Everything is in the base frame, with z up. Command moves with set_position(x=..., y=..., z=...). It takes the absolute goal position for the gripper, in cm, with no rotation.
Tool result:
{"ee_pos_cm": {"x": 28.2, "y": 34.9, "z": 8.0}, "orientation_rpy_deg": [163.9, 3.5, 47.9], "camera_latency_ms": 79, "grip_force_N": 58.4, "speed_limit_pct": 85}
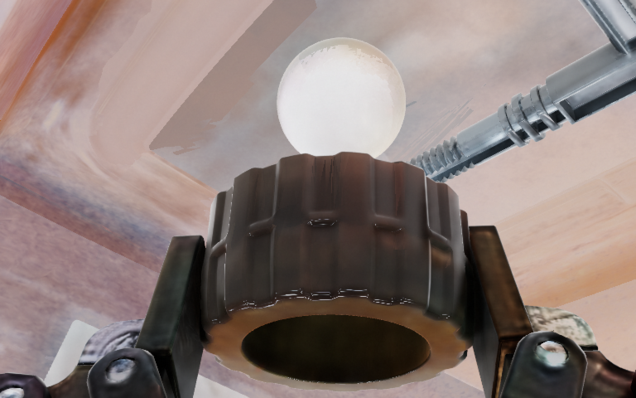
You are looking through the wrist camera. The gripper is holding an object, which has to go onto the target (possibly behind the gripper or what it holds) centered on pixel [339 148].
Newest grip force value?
58.4 N
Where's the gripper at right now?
{"x": 28.2, "y": 34.9, "z": 8.0}
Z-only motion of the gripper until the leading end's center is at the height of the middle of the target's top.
set_position(x=28.2, y=34.9, z=5.3)
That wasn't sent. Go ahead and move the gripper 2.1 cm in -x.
set_position(x=26.1, y=34.9, z=8.0)
